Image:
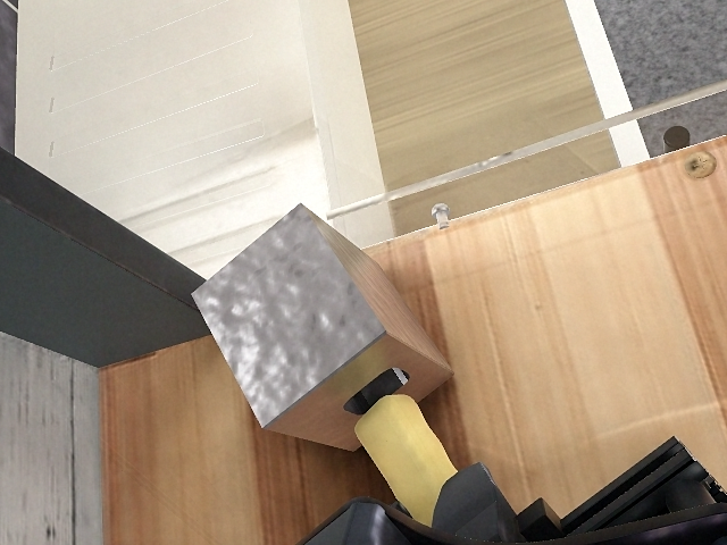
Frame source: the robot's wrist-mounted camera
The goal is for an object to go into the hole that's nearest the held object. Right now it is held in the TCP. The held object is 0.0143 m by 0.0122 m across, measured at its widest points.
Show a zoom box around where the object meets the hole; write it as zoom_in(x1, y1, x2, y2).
zoom_in(270, 320, 470, 520)
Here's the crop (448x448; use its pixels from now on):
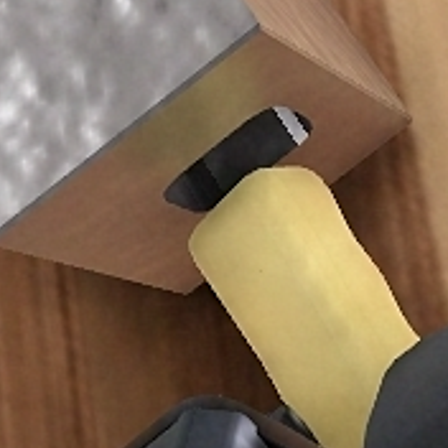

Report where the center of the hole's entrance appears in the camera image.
(238, 160)

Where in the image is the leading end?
(243, 197)

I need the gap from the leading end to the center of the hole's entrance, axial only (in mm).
3.8 mm

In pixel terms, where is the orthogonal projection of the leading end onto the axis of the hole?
(256, 189)

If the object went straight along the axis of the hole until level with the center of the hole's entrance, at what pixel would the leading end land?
(225, 168)

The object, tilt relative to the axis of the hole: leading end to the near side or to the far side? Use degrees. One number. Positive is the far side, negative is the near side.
-1

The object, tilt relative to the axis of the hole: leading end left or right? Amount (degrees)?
Left, 1°

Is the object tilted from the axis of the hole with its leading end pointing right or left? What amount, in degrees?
Left, 1°

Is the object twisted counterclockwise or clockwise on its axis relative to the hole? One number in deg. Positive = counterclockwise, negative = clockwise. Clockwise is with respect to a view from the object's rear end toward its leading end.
20

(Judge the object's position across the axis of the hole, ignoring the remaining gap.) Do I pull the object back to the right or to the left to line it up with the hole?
right

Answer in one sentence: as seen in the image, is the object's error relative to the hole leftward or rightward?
Its error is leftward.

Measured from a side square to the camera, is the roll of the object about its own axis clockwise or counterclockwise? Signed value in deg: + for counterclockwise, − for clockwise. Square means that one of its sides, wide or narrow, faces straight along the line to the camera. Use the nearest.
34

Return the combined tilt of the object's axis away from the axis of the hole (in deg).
1°
